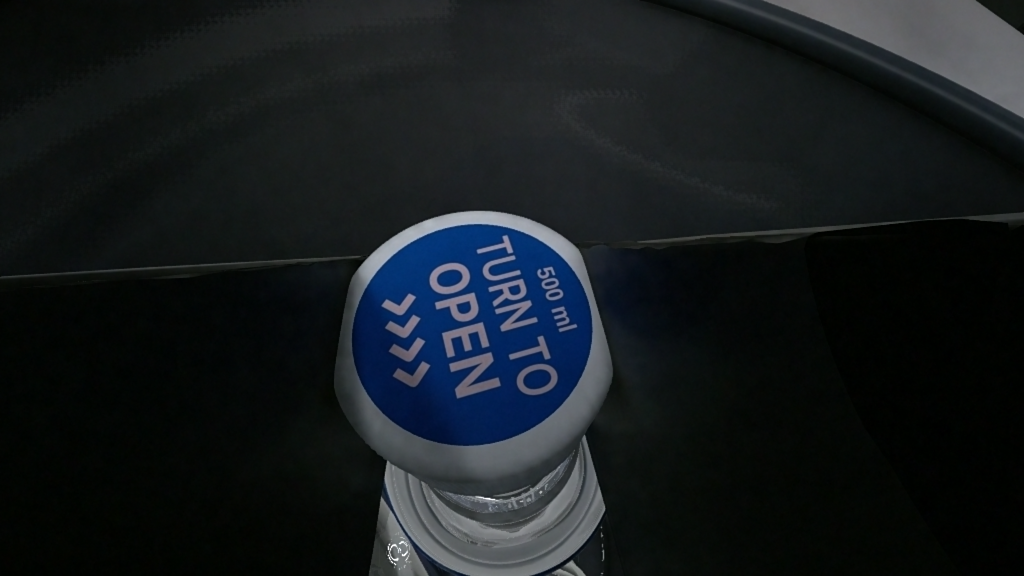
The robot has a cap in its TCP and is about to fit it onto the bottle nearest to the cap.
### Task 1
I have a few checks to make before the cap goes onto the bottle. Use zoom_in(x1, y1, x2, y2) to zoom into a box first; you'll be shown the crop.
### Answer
zoom_in(320, 126, 770, 576)
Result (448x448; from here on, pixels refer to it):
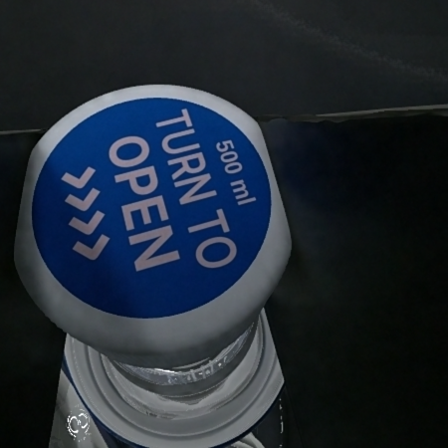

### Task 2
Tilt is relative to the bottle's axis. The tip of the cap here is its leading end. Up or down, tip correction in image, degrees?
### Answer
Up 3°

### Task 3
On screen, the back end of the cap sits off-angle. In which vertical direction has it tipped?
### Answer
Up

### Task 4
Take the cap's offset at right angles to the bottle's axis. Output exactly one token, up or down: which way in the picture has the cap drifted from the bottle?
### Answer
up

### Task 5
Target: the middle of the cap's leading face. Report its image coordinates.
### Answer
(162, 242)

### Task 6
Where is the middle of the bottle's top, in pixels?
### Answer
(173, 286)

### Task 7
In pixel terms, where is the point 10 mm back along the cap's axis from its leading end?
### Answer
(157, 216)

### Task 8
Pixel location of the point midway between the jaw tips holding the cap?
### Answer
(152, 112)

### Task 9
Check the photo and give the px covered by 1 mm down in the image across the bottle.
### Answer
6.7

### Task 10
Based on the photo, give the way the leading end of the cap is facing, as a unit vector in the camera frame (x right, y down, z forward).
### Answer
[0.01, 0.48, 0.88]

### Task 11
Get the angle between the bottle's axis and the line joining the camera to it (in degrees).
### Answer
9

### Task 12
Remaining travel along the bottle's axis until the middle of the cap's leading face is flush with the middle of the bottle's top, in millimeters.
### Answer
Unclear from nearly end-on: probably 7 to 18 mm. A side view would settle it.

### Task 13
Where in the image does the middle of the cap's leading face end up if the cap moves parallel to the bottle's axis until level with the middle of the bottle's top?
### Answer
(166, 258)
